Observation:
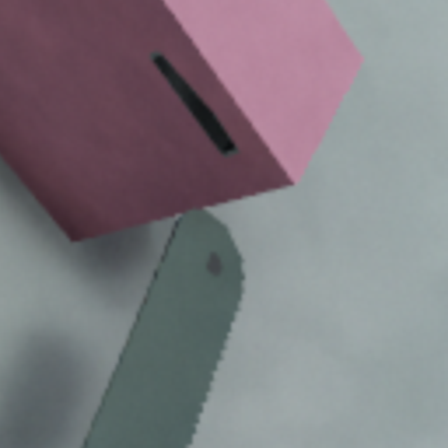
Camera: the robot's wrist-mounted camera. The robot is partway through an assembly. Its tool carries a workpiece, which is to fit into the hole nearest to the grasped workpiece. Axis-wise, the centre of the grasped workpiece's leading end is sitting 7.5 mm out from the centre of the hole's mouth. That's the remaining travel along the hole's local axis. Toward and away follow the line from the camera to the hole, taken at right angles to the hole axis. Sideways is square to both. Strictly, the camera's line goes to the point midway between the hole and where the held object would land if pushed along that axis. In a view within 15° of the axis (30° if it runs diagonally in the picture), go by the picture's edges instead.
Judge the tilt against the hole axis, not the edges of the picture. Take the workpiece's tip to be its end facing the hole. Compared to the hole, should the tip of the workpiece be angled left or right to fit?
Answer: Right.
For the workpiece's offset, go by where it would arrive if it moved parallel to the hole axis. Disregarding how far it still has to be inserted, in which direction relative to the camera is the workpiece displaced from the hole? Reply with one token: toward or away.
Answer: away
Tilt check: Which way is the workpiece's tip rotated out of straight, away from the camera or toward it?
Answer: The tip is rotated 7° away from the camera.
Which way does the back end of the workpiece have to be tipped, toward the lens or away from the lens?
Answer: Away from the lens
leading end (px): (223, 227)
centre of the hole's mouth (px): (196, 104)
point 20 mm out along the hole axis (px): (119, 230)
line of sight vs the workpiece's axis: 43°
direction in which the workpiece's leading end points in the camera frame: [0.17, -0.70, 0.69]
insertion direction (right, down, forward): [0.30, -0.73, 0.62]
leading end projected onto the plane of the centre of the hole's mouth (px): (249, 181)
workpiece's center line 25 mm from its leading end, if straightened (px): (129, 397)
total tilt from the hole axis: 9°
